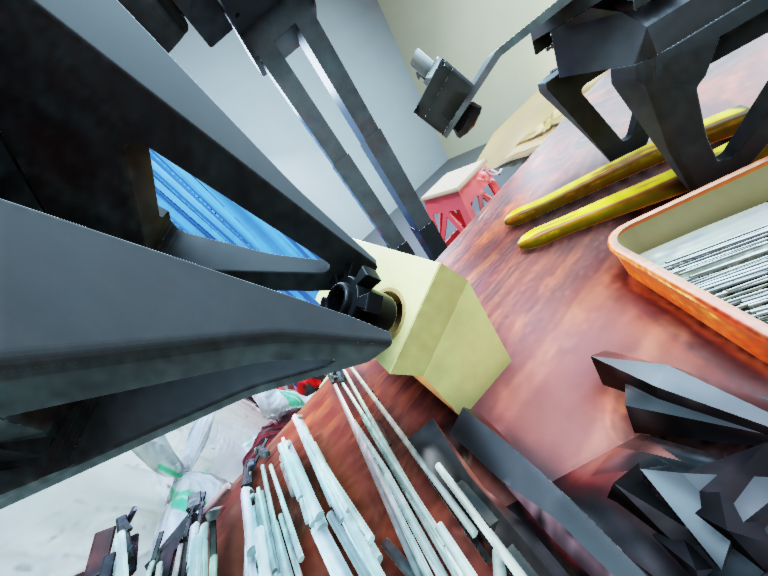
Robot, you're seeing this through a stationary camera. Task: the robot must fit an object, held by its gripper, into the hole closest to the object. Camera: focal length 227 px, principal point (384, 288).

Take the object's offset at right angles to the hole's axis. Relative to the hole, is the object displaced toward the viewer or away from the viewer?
Toward the viewer
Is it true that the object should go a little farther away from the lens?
Yes
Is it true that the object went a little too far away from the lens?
No
